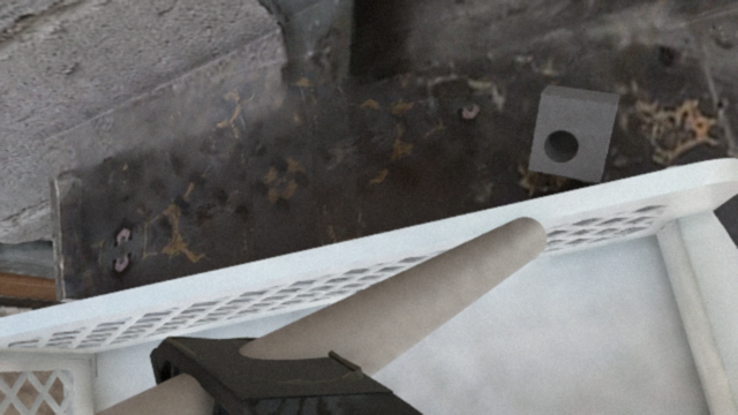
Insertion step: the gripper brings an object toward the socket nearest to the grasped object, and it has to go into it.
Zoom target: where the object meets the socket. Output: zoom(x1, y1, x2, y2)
zoom(410, 100, 710, 400)
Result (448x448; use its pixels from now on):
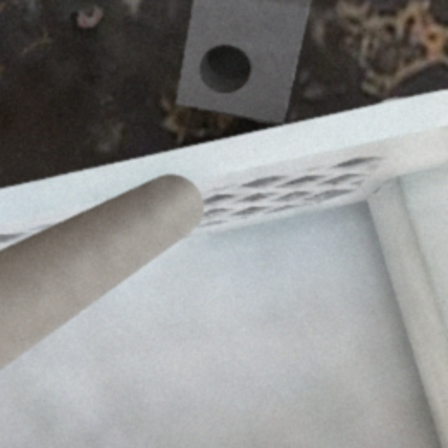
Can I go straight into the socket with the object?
No. Swing the object's rear end 10.0° right and 9.2° farther from the camera, pivoting on its leading end. Move the object 3 mm left and 2 mm closer to the camera. Then guide it straight in.
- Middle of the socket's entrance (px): (224, 69)
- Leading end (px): (172, 205)
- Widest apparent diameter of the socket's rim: 51 px
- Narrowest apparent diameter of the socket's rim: 48 px
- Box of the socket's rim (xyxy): [199, 45, 250, 93]
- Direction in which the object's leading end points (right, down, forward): [0.48, -0.12, 0.87]
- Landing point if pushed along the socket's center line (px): (231, 77)
